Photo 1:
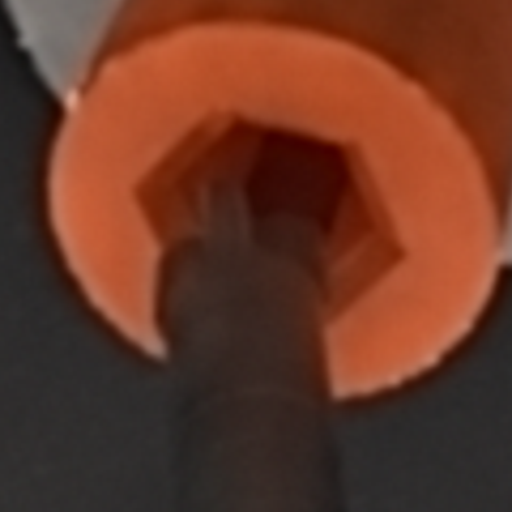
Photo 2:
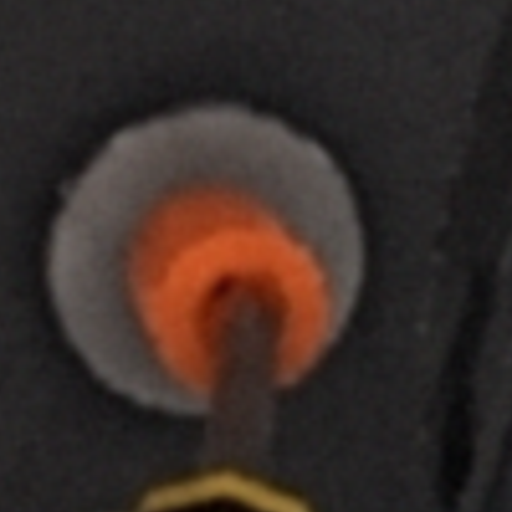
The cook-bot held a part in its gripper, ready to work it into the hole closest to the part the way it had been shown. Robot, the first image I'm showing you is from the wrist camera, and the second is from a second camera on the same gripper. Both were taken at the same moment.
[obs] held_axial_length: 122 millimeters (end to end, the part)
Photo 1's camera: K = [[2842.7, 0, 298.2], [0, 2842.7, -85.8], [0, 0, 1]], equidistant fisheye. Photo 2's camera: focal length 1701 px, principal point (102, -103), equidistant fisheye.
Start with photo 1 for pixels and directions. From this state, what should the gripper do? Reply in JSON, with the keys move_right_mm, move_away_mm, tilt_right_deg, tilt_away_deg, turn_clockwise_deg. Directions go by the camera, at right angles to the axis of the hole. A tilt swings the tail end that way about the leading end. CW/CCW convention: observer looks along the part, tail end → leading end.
{"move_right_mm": 1.4, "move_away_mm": -0.5, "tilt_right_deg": -11, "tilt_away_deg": 14, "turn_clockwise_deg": 0}
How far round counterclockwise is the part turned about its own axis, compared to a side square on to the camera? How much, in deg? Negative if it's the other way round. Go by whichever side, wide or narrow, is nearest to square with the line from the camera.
-34
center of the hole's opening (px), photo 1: (268, 222)
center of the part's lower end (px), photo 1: (237, 238)
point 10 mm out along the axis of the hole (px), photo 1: (231, 322)
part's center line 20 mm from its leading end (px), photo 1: (249, 404)
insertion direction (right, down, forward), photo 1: [0.20, -0.49, 0.85]
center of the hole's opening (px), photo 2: (241, 314)
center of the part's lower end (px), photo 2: (252, 316)
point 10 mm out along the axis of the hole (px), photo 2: (253, 332)
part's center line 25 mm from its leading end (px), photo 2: (243, 396)
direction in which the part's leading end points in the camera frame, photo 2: [0.14, -0.23, 0.96]
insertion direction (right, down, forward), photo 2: [-0.10, -0.04, 0.99]
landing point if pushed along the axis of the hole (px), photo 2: (250, 312)
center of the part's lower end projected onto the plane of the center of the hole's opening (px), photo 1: (244, 219)
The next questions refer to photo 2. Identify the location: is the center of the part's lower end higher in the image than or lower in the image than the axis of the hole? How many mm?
0.2 mm higher
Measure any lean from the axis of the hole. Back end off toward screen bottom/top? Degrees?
Toward screen bottom, 11°
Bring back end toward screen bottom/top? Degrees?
Toward screen top, 11°
